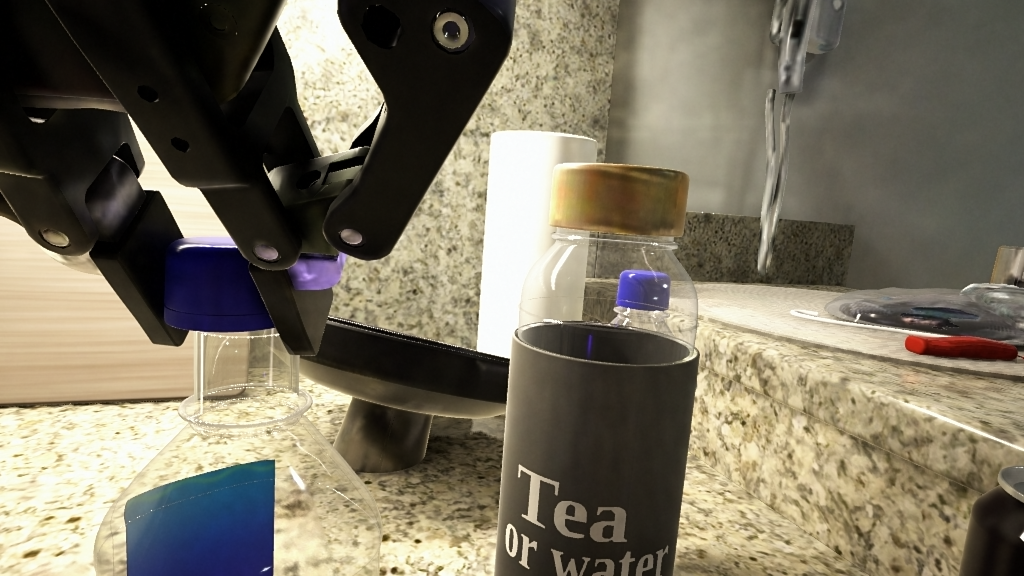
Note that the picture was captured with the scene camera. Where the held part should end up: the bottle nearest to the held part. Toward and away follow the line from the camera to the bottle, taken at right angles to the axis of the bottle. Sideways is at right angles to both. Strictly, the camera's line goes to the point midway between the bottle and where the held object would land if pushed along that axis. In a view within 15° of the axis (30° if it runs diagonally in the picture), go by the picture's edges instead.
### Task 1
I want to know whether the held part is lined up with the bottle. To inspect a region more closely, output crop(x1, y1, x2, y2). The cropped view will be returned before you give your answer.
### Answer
crop(80, 170, 350, 440)
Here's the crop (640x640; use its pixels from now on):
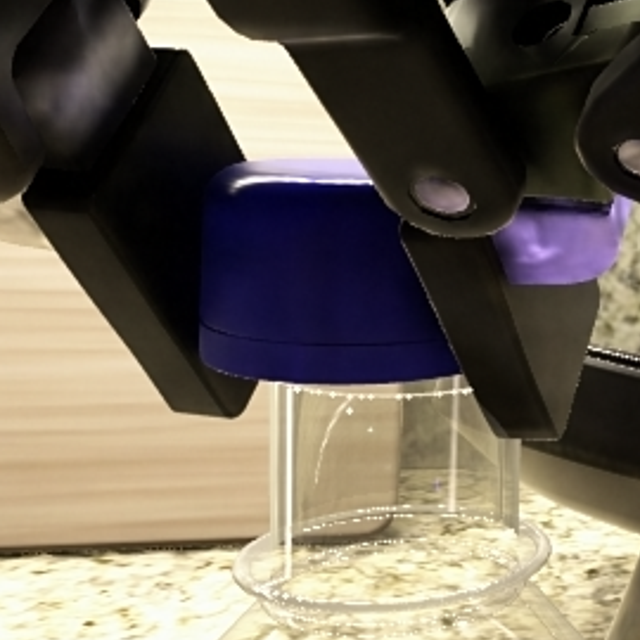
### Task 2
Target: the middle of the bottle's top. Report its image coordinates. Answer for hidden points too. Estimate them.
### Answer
[399, 371]
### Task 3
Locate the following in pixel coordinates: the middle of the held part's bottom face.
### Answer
[361, 352]
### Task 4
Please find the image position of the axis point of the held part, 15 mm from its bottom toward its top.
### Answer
[361, 214]
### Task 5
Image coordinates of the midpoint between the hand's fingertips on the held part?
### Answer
[403, 356]
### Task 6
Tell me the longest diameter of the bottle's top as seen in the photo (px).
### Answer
255 px
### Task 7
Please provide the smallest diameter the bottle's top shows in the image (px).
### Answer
51 px
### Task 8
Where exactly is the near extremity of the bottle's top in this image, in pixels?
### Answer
[401, 398]
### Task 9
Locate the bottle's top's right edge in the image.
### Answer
[523, 368]
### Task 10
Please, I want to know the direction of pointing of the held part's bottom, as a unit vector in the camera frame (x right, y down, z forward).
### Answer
[-0.07, 0.99, 0.15]
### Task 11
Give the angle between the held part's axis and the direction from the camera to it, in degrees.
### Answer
77 degrees
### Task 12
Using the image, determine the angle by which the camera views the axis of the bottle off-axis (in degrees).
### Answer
77 degrees
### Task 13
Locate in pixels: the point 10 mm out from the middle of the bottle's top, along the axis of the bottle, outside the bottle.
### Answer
[400, 281]
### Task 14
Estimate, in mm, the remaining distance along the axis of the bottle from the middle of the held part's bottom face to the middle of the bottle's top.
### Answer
2 mm
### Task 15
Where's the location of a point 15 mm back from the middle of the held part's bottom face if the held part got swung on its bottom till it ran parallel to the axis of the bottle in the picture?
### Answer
[361, 214]
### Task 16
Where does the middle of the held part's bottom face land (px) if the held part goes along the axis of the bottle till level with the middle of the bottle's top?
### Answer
[361, 373]
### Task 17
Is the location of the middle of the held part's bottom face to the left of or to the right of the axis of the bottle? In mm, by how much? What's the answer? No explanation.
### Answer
left, 4 mm
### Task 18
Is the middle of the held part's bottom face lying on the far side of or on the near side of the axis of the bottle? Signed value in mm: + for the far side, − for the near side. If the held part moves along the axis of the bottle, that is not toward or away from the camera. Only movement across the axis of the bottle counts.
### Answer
-1
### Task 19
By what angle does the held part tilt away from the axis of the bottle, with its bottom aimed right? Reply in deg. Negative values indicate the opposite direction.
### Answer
0
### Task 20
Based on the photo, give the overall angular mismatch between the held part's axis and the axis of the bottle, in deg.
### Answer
1 degree
